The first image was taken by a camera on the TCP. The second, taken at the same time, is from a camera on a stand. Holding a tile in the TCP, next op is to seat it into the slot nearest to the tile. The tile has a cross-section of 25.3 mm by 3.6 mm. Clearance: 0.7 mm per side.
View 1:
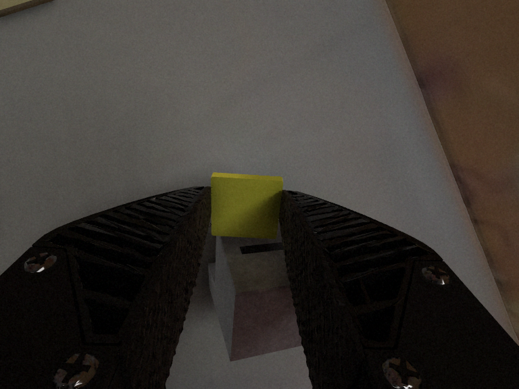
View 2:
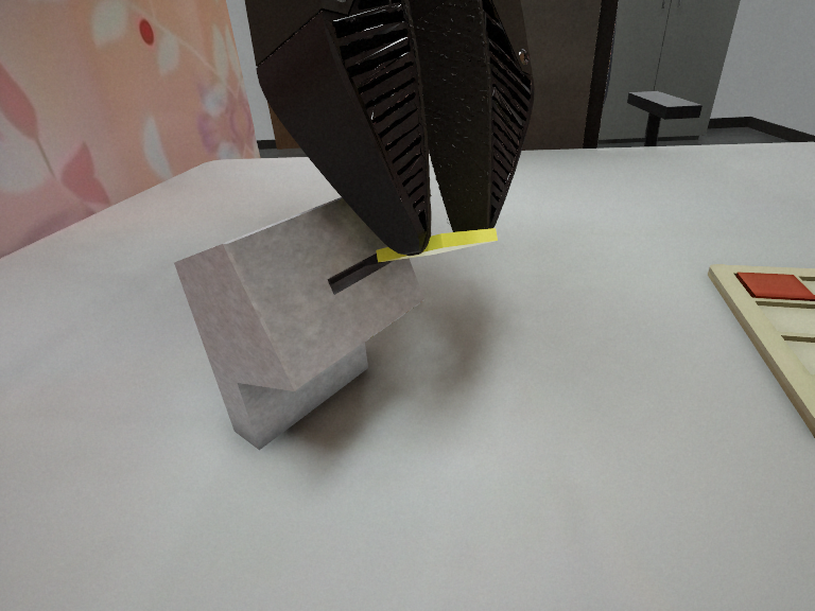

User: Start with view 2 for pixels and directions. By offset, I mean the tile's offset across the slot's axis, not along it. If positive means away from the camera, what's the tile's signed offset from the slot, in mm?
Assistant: +12 mm
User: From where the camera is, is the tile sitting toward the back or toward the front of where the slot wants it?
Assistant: back
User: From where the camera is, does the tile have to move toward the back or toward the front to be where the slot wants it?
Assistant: front
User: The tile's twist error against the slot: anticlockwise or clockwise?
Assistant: The twist error is clockwise.
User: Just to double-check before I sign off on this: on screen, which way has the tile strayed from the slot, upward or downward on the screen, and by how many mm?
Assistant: Upward, 2 mm
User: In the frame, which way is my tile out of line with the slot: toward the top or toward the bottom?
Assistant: top
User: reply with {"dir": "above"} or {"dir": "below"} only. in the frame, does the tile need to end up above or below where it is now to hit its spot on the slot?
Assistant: {"dir": "below"}
